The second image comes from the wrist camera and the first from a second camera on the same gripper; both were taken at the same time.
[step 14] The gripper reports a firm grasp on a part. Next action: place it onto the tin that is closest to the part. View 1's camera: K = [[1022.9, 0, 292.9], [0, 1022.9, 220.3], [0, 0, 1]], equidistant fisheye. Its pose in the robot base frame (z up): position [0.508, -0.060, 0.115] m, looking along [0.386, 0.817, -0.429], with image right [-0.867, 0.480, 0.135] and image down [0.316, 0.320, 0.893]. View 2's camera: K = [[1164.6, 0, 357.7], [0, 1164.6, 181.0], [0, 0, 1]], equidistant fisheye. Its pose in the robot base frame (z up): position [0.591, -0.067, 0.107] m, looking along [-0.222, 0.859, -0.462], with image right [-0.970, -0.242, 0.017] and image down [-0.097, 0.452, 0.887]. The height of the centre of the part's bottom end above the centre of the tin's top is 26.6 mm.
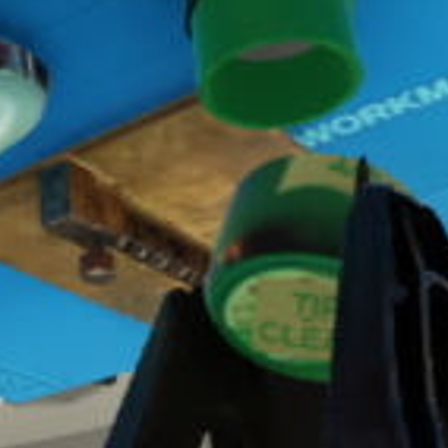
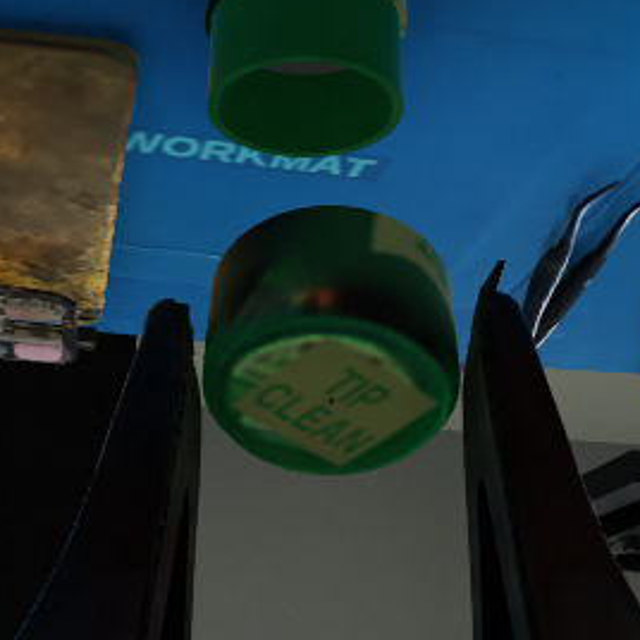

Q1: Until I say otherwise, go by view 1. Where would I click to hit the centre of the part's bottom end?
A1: (328, 231)
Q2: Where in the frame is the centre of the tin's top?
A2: (280, 85)
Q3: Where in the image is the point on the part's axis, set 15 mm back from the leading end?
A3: (310, 309)
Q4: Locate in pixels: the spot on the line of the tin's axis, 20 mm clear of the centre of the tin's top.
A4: (298, 197)
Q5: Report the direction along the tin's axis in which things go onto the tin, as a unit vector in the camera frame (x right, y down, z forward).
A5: [-0.14, -0.89, 0.43]
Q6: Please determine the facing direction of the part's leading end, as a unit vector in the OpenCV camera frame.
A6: [0.18, -0.69, 0.70]
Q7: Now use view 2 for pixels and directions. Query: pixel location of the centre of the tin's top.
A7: (305, 110)
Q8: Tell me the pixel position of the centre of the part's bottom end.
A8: (331, 301)
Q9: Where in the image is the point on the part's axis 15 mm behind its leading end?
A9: (331, 388)
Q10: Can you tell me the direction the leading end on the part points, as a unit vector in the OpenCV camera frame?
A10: [-0.02, -0.58, 0.81]
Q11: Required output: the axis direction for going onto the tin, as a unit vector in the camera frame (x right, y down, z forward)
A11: [-0.02, -0.89, 0.46]
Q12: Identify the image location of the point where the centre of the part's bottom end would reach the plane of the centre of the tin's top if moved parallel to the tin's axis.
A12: (329, 116)
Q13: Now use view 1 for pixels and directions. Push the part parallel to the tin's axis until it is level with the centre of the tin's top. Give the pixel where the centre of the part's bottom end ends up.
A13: (302, 79)
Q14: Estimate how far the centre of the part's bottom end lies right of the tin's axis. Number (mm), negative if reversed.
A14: 3.5
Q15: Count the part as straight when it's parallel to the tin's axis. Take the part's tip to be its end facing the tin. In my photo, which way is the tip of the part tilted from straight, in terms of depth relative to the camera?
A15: Away from the camera
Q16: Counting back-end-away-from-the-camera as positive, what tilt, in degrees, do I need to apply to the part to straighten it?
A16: 22 degrees
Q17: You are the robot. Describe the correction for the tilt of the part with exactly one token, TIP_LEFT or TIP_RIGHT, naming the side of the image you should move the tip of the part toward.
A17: TIP_LEFT
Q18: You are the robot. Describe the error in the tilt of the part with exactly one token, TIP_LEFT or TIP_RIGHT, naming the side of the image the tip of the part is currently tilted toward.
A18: TIP_RIGHT
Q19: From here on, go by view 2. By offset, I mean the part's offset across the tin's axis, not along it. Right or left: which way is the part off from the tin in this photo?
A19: It's off to the right.
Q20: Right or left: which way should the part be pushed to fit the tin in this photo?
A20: It should be pushed to the left.
